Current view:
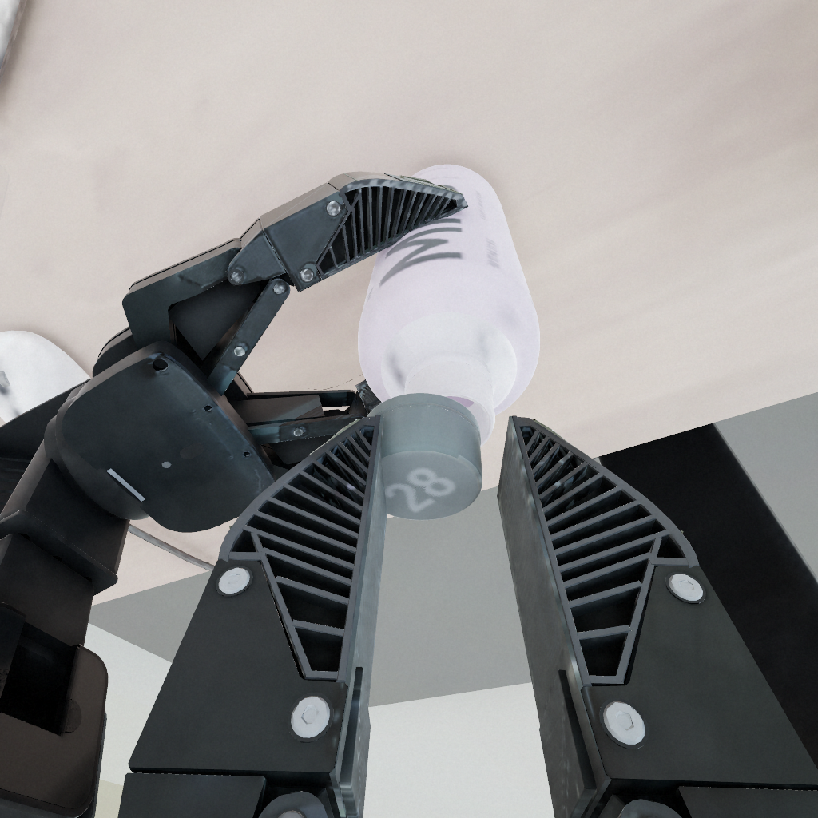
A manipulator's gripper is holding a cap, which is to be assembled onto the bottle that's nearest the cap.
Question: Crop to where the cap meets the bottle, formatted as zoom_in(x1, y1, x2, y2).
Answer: zoom_in(320, 260, 580, 520)
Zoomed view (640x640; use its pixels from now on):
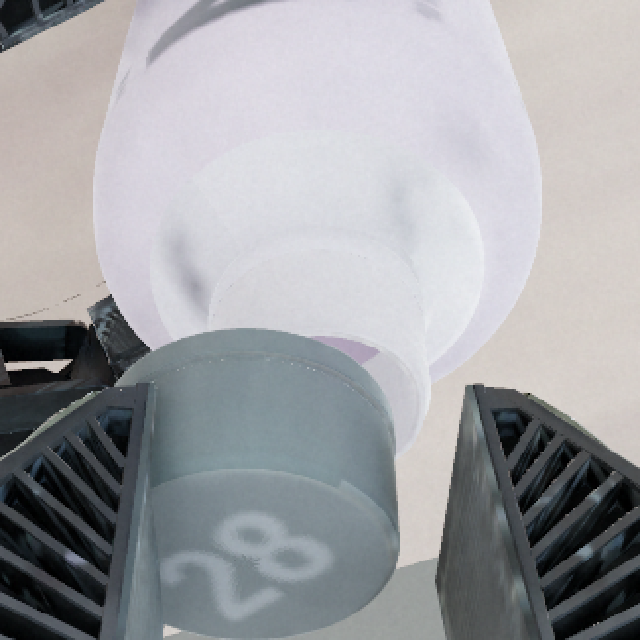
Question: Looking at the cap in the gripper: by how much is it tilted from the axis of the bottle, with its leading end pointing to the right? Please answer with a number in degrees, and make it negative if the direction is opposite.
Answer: -1
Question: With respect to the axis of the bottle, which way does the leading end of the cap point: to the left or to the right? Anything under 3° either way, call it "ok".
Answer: ok
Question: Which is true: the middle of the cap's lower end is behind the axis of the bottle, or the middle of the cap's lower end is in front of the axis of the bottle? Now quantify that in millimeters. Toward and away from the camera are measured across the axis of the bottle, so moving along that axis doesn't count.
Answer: In front, 4.1 mm
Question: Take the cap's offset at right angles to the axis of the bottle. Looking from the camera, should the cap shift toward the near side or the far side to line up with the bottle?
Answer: Far side
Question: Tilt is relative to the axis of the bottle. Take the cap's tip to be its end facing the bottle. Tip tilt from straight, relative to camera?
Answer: 5° toward the camera.
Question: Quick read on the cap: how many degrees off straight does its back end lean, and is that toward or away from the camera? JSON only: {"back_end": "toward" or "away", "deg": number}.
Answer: {"back_end": "away", "deg": 5}
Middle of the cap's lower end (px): (247, 430)
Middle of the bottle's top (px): (318, 411)
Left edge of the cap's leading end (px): (103, 430)
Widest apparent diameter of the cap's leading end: 290 px
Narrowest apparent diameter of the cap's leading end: 194 px
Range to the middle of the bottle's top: 13.1 cm
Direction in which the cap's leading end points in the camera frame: [0.03, -0.71, 0.71]
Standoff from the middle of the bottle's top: 7.6 mm
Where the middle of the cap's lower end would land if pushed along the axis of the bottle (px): (249, 383)
